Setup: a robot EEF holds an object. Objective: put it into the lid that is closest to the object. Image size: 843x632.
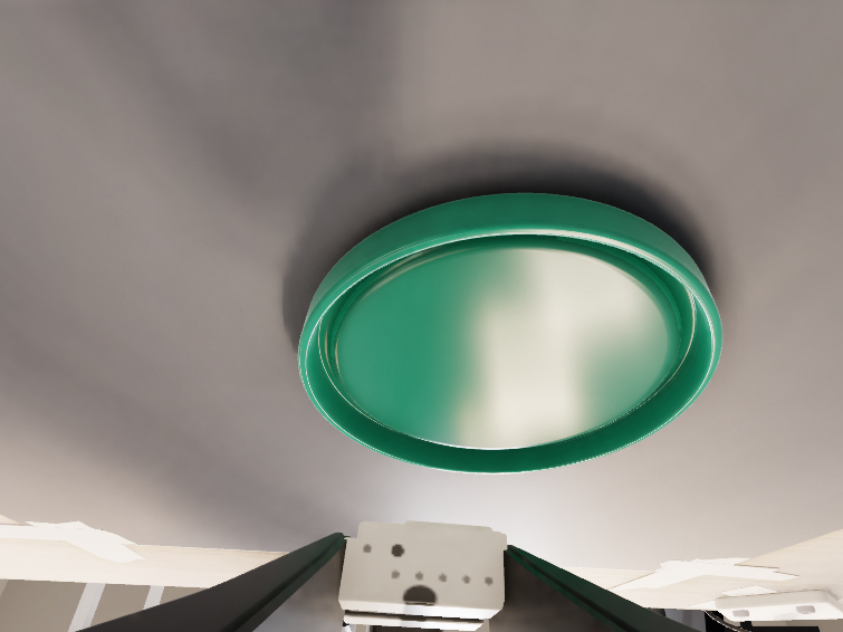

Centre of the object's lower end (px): (428, 540)
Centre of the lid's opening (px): (500, 396)
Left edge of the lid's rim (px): (316, 397)
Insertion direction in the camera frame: [0.02, -0.87, 0.49]
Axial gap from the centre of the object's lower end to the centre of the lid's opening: 36.8 mm
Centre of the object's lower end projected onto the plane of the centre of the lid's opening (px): (435, 372)
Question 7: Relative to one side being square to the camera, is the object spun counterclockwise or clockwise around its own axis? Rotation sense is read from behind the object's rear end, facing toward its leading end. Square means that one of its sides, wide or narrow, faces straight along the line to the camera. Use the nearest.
Clockwise
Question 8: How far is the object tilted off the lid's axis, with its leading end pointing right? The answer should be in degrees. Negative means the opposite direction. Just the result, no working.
0.6
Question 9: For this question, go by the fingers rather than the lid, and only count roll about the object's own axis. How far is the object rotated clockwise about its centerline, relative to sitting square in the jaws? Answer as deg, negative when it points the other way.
0.3
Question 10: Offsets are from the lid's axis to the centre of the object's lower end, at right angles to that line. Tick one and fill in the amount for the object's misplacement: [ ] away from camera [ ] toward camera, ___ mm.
Toward camera, 9.7 mm
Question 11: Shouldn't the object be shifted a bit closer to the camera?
No
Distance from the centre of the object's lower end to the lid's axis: 17.4 mm
